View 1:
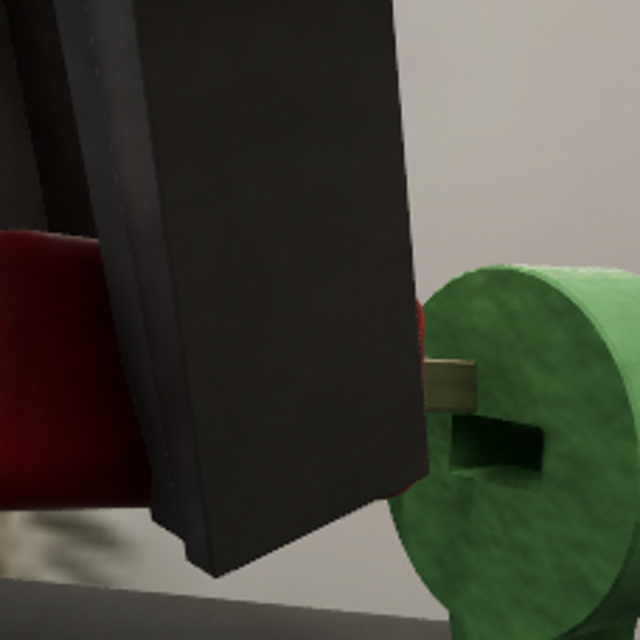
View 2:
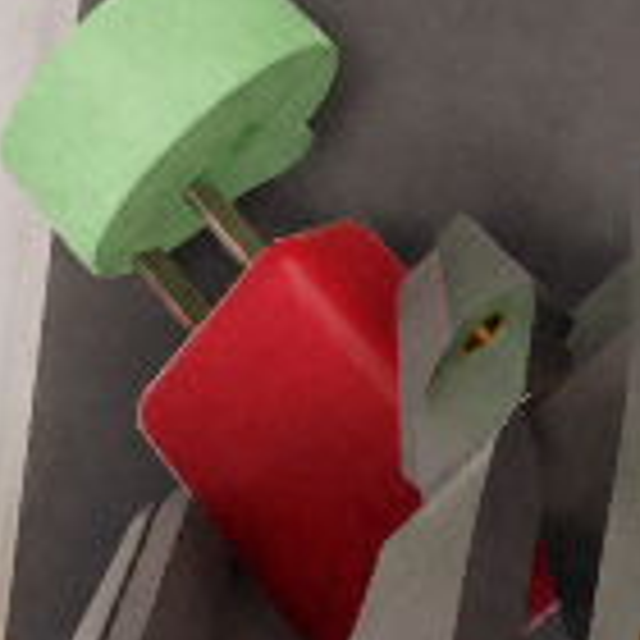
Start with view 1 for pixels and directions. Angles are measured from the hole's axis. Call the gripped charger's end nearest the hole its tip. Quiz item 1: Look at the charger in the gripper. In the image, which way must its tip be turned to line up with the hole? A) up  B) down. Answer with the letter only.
A
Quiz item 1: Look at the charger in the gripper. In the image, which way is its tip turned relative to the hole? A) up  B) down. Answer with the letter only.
B
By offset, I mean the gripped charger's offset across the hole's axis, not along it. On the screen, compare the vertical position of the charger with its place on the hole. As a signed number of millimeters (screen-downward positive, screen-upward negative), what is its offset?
-7.8 mm
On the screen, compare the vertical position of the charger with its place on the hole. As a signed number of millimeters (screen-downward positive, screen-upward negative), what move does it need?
+7.8 mm
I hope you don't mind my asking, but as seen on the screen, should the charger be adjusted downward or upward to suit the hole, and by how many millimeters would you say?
Downward, 7.8 mm
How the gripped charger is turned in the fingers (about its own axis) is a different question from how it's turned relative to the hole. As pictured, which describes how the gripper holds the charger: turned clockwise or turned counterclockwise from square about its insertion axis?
It's held turned counterclockwise from square.
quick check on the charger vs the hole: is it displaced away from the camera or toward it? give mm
away from the camera, 6.9 mm
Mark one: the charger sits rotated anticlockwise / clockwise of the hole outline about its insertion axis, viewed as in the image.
anticlockwise
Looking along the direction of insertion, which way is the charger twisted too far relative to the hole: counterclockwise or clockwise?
counterclockwise
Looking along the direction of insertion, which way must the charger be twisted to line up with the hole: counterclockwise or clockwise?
clockwise
